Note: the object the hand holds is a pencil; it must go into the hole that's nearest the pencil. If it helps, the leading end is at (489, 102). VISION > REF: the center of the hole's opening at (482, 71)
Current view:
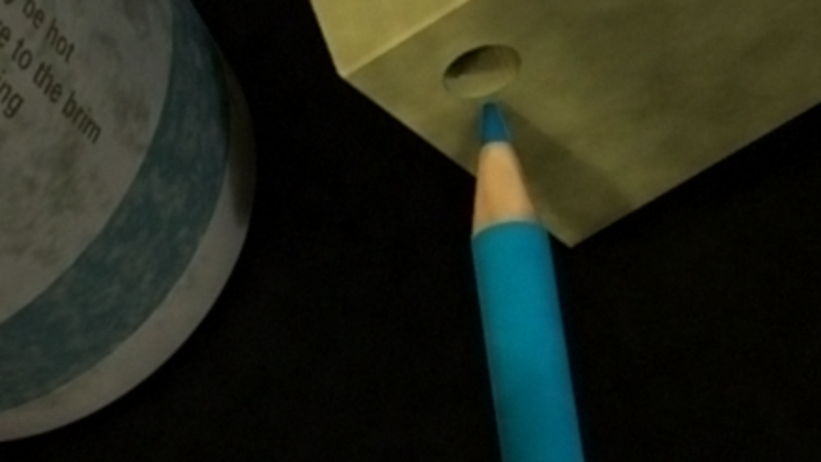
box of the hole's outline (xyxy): [442, 44, 521, 97]
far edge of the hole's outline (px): (491, 93)
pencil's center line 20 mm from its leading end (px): (517, 291)
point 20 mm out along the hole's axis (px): (554, 245)
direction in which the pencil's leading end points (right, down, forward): [-0.18, -0.92, 0.34]
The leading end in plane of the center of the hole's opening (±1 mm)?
yes
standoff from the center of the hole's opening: 0.7 mm
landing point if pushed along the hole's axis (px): (486, 96)
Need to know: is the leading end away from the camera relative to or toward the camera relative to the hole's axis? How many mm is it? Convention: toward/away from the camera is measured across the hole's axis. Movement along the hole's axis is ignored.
4.1 mm away
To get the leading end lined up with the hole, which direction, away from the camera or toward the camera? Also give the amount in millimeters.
4.1 mm toward
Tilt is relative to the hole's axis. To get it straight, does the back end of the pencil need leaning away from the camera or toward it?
Toward the camera
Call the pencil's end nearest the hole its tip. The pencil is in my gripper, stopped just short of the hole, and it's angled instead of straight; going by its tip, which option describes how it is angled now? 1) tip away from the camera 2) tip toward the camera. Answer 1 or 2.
2
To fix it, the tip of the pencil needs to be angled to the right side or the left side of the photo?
It needs to be angled to the left side.
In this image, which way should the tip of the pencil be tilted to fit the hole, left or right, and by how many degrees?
Left, 12 degrees
